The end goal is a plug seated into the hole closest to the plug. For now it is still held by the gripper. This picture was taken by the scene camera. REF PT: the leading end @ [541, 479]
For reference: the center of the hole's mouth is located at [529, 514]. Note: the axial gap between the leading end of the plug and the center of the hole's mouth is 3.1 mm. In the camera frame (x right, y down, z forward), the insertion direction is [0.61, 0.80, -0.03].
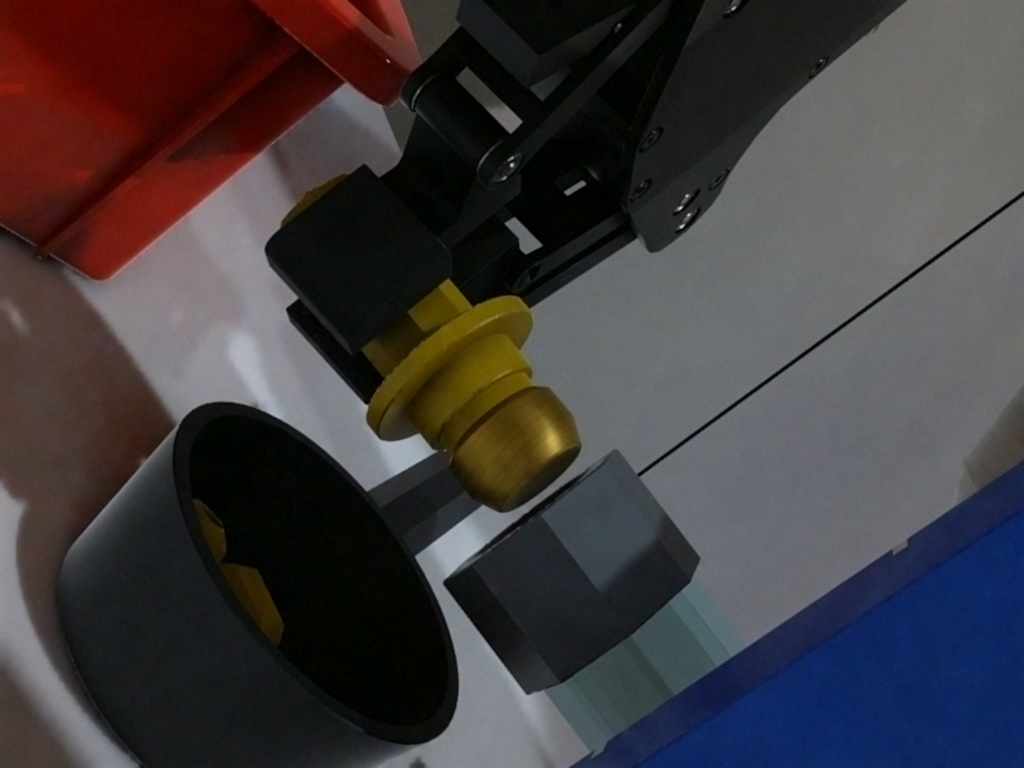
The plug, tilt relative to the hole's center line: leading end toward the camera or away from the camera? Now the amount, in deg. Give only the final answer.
Toward, 13°

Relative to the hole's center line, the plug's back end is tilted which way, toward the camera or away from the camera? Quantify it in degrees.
Away, 13°

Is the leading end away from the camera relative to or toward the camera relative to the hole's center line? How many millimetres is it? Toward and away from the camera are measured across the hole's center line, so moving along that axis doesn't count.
Hard to tell from this view: probably between 10 mm toward and 5 mm away. I'd look again from closer, or from another side.

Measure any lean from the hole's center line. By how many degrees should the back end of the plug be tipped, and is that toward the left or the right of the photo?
2°, toward the right.

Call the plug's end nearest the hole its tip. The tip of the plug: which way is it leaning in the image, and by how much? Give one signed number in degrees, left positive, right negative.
-2°

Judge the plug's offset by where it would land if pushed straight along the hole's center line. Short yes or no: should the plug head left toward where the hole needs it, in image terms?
Yes

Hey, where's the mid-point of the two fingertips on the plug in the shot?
[330, 323]

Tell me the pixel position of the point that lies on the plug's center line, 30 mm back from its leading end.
[410, 320]

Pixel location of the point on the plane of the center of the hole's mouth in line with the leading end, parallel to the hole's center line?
[555, 497]

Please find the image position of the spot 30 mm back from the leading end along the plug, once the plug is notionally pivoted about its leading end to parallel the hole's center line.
[410, 307]
